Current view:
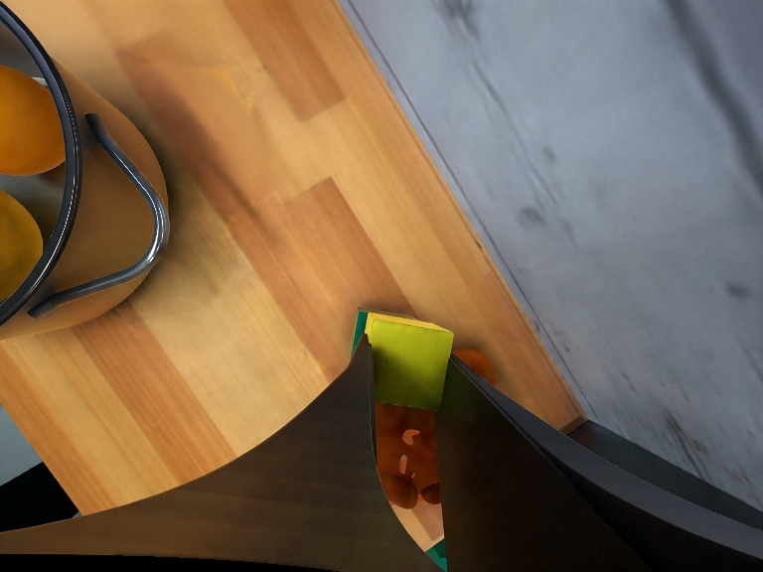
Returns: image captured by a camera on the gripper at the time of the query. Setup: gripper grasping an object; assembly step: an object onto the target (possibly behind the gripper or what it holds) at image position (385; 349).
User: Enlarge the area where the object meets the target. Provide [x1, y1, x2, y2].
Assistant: [300, 260, 480, 440]
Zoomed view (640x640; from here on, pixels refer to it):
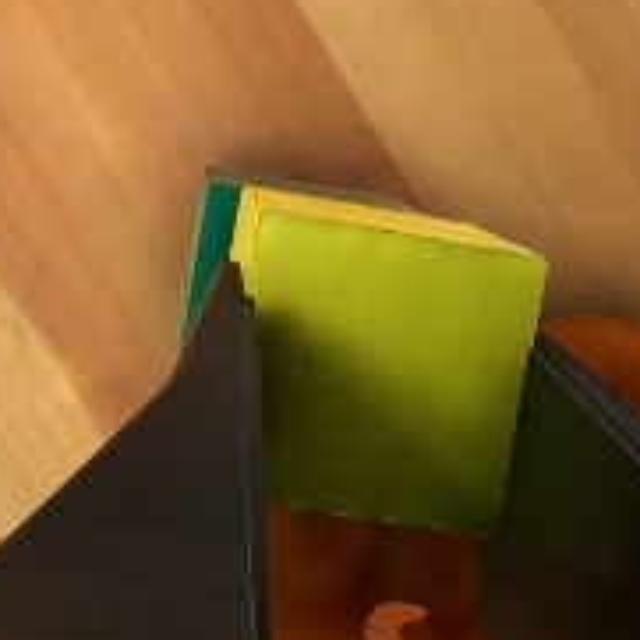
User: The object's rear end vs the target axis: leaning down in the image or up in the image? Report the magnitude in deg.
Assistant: 1 degree up
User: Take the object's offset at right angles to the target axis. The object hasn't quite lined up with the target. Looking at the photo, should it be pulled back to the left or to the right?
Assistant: It should be pulled back to the left.
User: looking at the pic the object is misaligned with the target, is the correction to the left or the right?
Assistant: to the left
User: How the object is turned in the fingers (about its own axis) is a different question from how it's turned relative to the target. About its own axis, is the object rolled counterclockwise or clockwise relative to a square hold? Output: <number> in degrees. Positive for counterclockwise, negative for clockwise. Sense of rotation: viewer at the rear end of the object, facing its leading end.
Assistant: +1
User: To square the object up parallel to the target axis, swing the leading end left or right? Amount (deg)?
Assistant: 0 degrees
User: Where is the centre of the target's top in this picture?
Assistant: (304, 316)
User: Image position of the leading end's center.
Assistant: (338, 317)
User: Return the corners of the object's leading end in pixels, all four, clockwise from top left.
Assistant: (242, 184), (473, 224), (433, 448), (200, 412)
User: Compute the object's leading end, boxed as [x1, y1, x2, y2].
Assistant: [200, 184, 473, 448]
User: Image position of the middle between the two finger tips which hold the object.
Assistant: (352, 309)
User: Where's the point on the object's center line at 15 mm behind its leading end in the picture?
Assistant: (358, 344)
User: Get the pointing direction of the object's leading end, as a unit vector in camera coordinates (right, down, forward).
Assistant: [-0.10, 0.00, 0.99]
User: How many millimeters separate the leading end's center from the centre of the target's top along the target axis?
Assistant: Hard to tell when looking along the axis: probably 0 to 7 mm. A side view would help.
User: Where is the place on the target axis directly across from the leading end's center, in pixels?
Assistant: (306, 320)
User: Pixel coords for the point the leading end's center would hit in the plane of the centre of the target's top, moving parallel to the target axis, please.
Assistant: (336, 313)
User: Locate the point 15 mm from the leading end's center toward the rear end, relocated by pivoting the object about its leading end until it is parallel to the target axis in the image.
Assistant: (357, 345)
